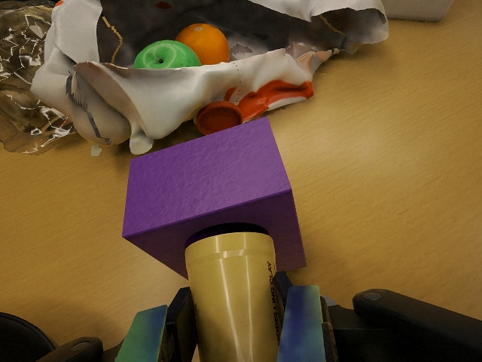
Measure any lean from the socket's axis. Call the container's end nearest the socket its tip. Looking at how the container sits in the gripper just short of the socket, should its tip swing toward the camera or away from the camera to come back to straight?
Its tip should swing 8° away from the camera.
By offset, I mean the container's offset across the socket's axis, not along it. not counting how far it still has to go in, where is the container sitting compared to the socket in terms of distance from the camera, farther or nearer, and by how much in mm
nearer, 11.3 mm
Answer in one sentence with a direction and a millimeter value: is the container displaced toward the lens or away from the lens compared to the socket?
It is displaced 11.3 mm toward the lens.
